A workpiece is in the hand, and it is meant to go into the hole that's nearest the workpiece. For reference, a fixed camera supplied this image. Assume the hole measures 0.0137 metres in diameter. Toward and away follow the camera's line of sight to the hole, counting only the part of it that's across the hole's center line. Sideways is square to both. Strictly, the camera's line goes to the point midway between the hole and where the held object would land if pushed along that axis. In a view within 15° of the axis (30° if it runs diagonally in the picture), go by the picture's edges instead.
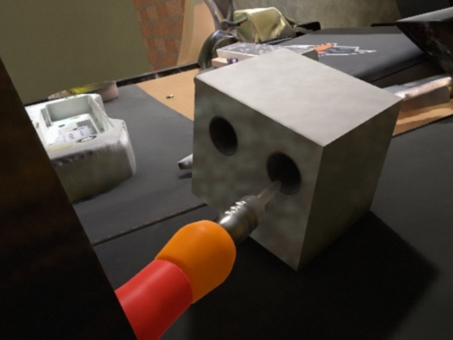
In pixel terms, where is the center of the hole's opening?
(283,173)

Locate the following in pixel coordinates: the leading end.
(280,181)

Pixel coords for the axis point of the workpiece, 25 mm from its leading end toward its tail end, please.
(237,221)

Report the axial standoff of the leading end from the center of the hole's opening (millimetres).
2

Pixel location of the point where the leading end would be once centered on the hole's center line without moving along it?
(280,175)

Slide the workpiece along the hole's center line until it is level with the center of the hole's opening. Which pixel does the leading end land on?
(283,179)

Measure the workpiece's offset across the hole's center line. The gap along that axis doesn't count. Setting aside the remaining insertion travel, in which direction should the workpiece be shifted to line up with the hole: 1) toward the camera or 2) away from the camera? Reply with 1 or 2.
1

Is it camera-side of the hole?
No.

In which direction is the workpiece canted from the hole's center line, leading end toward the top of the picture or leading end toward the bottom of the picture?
up

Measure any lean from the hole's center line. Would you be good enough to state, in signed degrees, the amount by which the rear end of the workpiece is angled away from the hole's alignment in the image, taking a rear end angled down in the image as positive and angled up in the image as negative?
+7°

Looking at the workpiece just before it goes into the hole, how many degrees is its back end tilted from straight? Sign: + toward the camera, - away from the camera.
+9°

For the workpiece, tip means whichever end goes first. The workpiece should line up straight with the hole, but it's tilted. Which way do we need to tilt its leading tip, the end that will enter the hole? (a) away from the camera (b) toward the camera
b

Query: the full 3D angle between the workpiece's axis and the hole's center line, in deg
11
